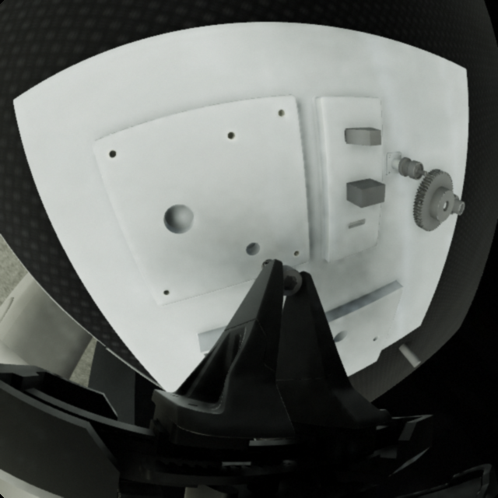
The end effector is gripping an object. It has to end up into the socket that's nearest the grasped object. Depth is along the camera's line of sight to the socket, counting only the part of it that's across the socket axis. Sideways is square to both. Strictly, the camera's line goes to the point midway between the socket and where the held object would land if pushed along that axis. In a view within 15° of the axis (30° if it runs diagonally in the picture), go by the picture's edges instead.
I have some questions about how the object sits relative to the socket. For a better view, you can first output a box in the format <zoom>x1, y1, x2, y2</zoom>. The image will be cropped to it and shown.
<zoom>220, 220, 320, 320</zoom>
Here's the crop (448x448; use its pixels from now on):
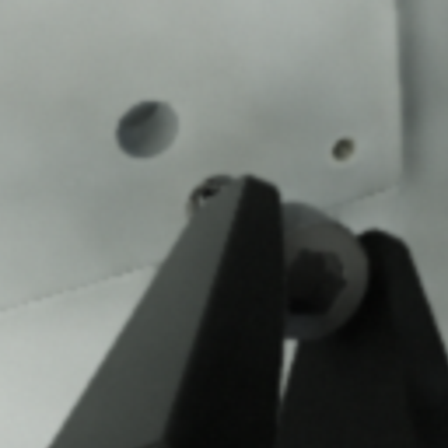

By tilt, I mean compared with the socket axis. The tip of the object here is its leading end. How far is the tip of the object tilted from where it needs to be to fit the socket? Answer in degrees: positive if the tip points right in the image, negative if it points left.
-8°

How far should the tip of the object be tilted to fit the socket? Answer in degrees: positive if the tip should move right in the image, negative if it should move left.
+8°

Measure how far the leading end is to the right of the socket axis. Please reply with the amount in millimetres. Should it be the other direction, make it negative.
2.4

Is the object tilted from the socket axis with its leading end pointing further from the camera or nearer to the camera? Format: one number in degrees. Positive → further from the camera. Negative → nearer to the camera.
13

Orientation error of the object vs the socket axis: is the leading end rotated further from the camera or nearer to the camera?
further

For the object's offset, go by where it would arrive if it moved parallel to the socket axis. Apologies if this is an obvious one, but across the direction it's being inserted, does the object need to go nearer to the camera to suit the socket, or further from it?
nearer

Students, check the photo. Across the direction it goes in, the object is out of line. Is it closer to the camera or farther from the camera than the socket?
Farther

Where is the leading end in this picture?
(216, 205)

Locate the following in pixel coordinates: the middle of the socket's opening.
(148, 130)

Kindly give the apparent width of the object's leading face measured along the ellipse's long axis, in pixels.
67 px

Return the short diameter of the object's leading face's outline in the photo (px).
60 px

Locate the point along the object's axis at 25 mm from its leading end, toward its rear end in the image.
(302, 273)

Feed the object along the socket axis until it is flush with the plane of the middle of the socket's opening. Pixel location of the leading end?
(167, 128)
